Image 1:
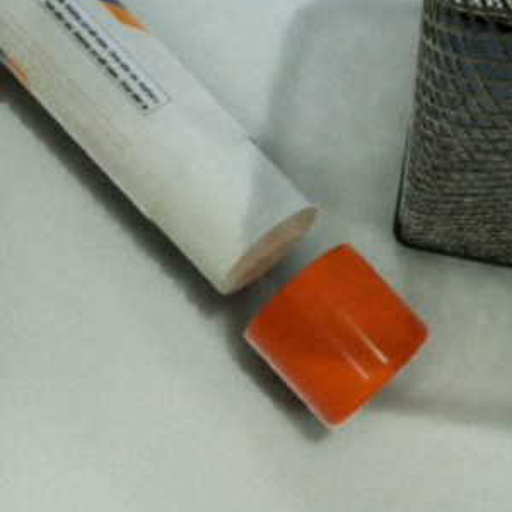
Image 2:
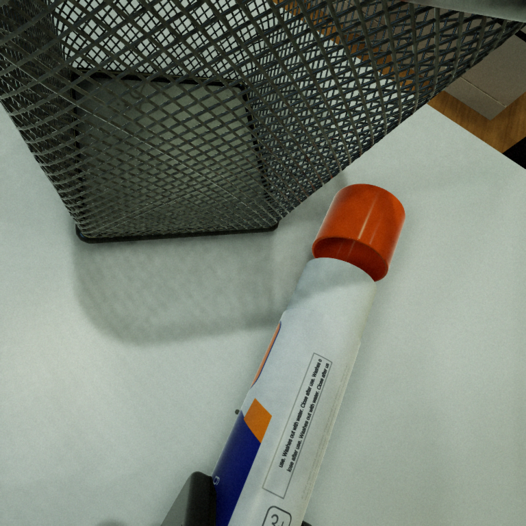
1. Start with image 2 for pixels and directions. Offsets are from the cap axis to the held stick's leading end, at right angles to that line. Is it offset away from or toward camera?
Toward

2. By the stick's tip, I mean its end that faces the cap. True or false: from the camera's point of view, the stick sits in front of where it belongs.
True
